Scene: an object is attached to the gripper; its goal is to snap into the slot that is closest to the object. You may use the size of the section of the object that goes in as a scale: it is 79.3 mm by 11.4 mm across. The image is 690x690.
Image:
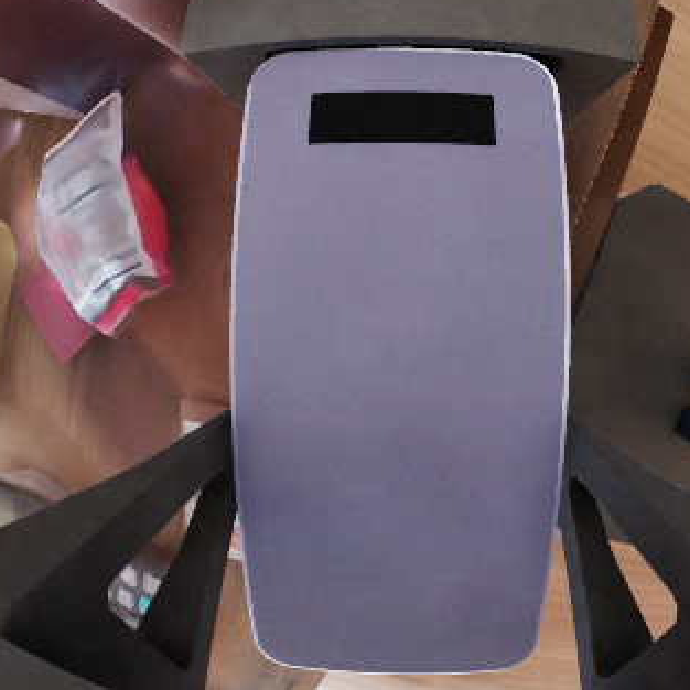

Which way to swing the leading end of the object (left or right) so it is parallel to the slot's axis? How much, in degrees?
0 deg
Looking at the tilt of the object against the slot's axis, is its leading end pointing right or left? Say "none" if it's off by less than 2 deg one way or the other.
none
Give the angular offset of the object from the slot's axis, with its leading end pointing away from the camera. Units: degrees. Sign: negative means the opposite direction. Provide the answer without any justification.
6
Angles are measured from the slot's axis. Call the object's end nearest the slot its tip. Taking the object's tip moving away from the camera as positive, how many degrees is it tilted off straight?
6°
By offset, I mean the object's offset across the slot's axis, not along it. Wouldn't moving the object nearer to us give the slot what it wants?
No
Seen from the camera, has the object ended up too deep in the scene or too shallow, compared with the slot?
Too shallow
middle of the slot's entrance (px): [415, 56]
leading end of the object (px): [402, 56]
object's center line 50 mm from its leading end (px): [400, 241]
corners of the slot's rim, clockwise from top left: [260, 50], [569, 57], [554, 76], [274, 71]
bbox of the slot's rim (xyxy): [260, 50, 569, 76]
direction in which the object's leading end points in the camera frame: [0.01, -1.00, 0.03]
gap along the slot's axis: 1.8 mm
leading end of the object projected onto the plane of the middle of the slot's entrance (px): [403, 50]
